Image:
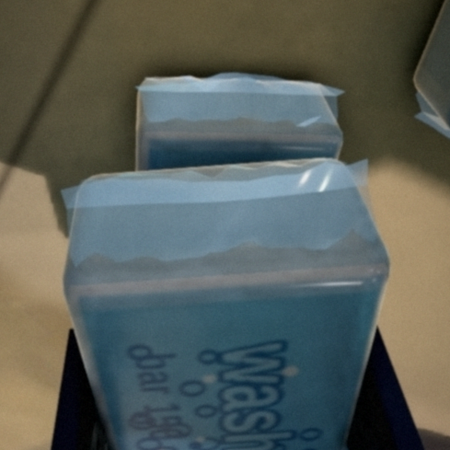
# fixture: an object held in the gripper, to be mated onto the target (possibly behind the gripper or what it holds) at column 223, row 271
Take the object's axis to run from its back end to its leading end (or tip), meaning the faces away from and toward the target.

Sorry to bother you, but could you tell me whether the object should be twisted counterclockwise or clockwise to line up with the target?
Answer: Clockwise
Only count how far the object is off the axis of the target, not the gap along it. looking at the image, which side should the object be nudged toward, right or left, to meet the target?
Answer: right
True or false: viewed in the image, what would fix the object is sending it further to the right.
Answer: True
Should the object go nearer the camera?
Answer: No
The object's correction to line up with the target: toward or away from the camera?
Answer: Away
